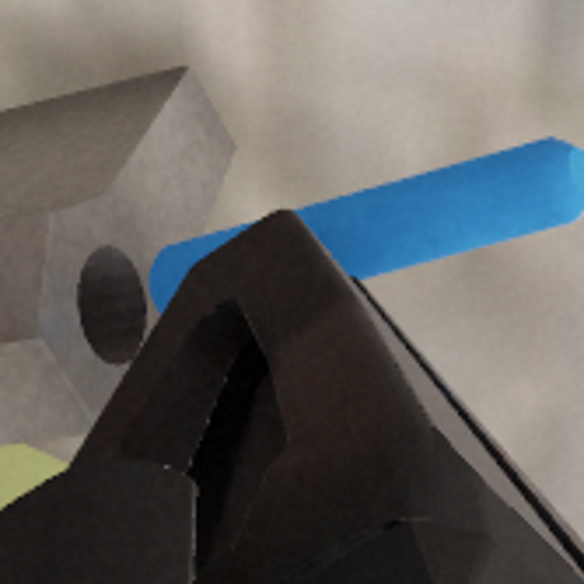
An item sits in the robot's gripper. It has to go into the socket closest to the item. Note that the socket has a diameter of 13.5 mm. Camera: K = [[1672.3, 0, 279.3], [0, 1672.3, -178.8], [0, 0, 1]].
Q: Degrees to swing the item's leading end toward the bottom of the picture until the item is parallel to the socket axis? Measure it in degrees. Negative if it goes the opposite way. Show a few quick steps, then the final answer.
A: Leading end at (173, 287)
50 mm back along its center line: (530, 188)
If it were straight, that would be at (572, 216)
The difference has a component of 34.7 px toward the top of the picture
At about 10.12 px/mm, that's 34.7 / 10.12 = 3.4 mm
Its rear end leans asin(3.4 / 50) = 4° that way, so its leading end points toward the bottom of the picture
=> -4

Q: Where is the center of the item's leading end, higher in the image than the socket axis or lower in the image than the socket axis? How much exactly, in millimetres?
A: higher, 0.8 mm

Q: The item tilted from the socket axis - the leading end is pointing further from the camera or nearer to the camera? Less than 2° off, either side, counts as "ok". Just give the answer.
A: further
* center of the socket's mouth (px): (112, 304)
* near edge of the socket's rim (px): (78, 311)
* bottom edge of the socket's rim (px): (121, 365)
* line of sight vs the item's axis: 47°
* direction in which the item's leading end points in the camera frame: [-0.75, 0.35, 0.56]

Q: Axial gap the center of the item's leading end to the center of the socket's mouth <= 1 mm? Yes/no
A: no
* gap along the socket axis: 6.6 mm
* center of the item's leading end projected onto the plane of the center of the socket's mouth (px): (127, 295)
